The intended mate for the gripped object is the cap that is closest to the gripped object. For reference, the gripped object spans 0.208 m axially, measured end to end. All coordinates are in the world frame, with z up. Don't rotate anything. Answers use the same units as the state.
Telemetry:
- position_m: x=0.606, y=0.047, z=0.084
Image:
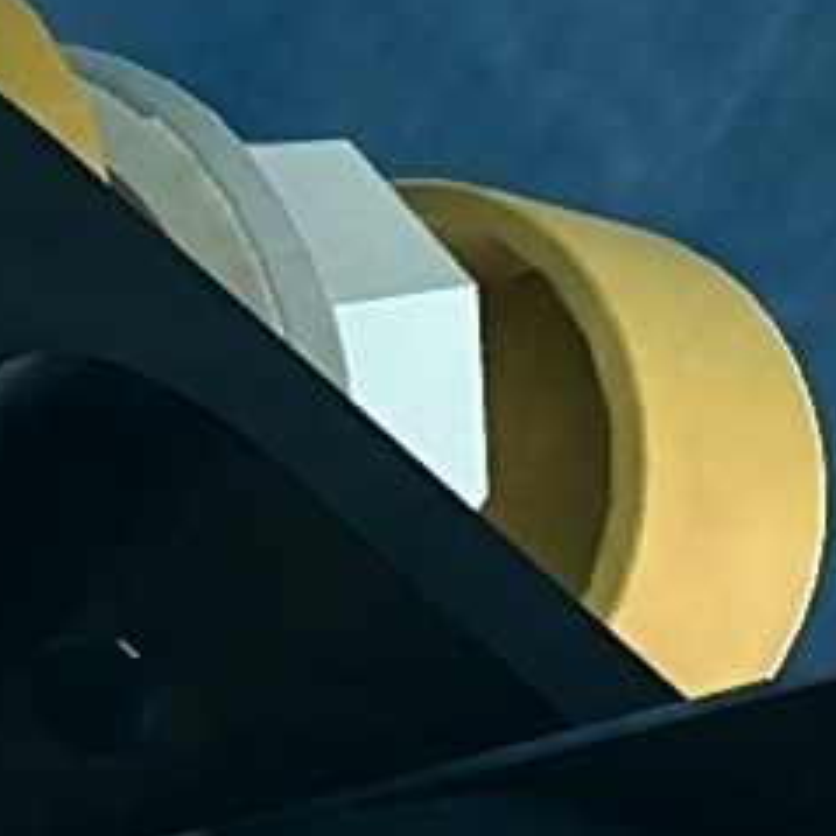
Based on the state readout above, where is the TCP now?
x=0.606, y=0.047, z=0.084
